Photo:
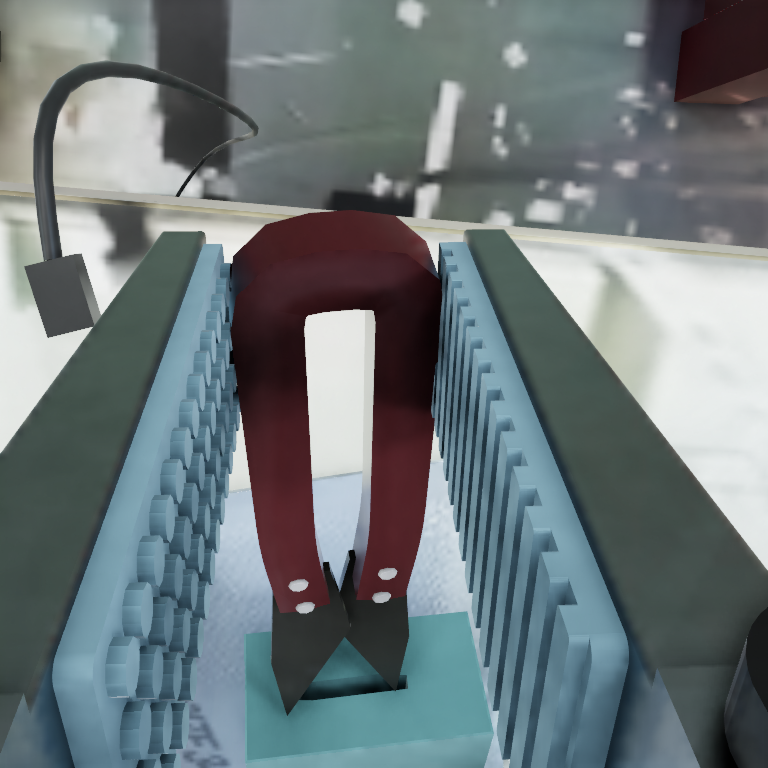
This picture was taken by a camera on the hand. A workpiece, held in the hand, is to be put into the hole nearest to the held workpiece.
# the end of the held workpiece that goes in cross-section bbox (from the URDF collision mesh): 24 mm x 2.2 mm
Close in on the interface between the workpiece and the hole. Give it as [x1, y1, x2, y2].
[200, 400, 530, 730]
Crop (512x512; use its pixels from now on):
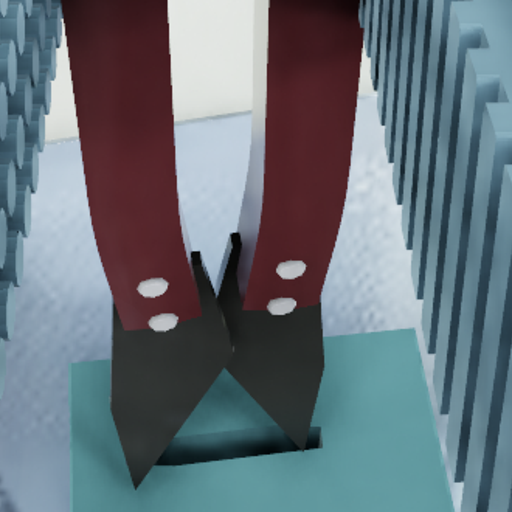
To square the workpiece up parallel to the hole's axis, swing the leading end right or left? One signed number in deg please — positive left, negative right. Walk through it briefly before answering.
Leading end at [219, 465]
50 mm back along its center line: [216, 246]
If it were straight, that would be at [213, 250]
The difference has a component of 2.4 px right
At about 9.87 px/mm, that's 2.4 / 9.87 = 0.2 mm
Its back end leans asin(0.2 / 50) = 0° that way
=> 0
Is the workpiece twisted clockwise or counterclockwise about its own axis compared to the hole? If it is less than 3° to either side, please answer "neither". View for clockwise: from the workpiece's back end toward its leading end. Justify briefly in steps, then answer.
Across its leading end, its midline runs from [133, 485] to [303, 445]
Matched to the hole, that would run from [132, 474] to [305, 455]
So it's rolled about 7° counterclockwise
=> counterclockwise
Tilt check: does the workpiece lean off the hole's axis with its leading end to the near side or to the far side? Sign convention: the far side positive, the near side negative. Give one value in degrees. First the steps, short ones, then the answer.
If it were straight, the workpiece would be seen about 24° from end-on
It's seen about 25° from end-on
Its back end leans 25 - 24 = 1° to the far side, so its leading end points to the near side
=> -1
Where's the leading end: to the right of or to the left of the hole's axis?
left
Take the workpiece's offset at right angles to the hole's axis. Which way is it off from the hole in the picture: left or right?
Left
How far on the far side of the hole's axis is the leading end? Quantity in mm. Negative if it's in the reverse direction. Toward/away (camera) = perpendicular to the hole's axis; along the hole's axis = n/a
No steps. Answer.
-2.7
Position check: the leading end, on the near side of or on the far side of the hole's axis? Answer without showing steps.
near side
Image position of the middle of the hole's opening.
[224, 445]
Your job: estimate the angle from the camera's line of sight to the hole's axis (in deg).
25°
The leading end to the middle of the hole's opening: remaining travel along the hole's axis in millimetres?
0.2 mm
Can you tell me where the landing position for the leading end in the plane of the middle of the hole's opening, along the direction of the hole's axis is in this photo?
[219, 466]
